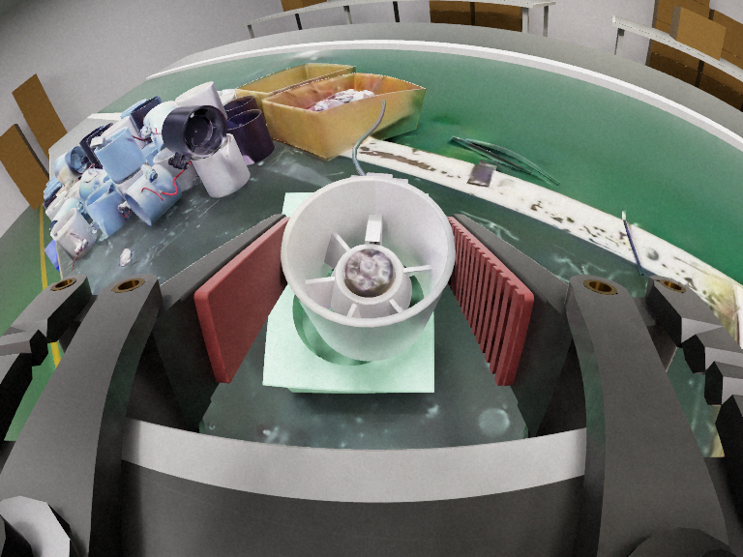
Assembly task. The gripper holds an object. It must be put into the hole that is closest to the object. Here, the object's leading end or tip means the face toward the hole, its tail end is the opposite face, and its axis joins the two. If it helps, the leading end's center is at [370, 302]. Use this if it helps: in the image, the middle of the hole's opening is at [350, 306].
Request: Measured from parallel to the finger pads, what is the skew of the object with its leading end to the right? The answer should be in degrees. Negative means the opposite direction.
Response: 0
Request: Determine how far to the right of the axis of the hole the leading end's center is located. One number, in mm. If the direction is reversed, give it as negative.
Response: +10
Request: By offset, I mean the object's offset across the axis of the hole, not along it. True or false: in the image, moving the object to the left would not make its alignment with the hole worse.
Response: True
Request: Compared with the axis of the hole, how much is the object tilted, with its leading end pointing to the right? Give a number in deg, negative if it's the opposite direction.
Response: 0
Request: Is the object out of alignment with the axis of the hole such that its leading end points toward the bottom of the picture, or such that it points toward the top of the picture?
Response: Down
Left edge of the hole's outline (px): [292, 306]
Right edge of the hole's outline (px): [409, 305]
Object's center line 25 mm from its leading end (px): [369, 280]
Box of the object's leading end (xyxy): [311, 250, 429, 361]
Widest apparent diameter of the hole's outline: 117 px
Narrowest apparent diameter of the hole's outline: 113 px
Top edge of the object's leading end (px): [370, 250]
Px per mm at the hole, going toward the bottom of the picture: 2.0
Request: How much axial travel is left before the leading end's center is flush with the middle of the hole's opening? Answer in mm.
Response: Unclear when looking along the axis: probably 0 to 12 mm. A look from the side would help.
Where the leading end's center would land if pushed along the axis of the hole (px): [370, 305]
